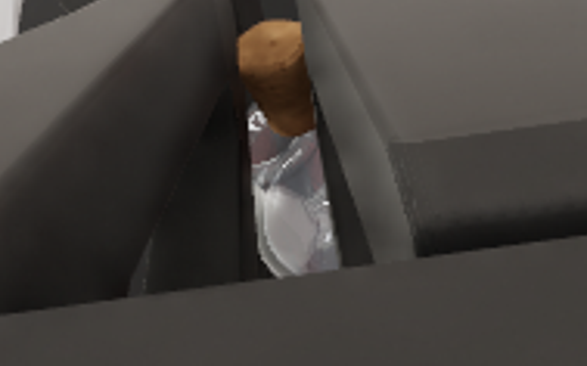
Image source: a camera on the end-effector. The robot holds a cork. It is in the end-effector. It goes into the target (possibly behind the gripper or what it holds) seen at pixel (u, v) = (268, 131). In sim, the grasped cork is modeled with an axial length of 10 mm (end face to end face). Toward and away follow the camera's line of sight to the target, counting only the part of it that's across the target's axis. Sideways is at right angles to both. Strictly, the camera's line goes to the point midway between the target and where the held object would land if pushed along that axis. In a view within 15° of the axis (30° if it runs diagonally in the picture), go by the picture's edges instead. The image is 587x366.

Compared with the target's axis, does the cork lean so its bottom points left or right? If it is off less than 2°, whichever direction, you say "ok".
left
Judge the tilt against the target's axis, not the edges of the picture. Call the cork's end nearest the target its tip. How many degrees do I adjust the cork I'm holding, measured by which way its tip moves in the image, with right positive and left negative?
13°
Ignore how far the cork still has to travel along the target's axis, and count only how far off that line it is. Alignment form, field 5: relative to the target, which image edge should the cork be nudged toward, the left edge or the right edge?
Left edge
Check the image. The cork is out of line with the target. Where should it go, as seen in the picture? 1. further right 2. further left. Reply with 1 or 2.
2
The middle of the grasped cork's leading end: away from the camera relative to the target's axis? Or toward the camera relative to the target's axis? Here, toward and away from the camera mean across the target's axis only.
toward
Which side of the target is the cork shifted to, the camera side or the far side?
The camera side, 3 mm.
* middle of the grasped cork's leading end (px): [299, 121]
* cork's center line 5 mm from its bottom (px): [283, 82]
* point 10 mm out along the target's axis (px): [214, 66]
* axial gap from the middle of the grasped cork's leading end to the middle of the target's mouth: 1 mm
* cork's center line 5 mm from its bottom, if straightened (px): [273, 88]
